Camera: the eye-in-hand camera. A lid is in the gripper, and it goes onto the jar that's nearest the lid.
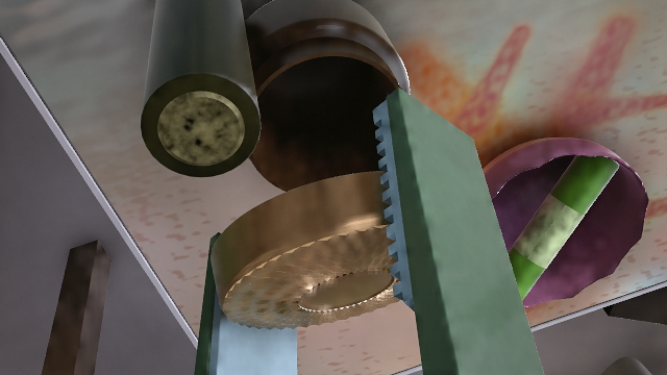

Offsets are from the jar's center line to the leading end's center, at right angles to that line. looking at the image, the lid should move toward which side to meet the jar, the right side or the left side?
the right side

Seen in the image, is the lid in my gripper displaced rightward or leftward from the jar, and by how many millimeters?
Leftward, 6.5 mm

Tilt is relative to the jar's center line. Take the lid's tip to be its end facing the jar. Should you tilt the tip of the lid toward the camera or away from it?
away

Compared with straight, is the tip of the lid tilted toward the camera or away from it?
The tip is tilted 27° toward the camera.
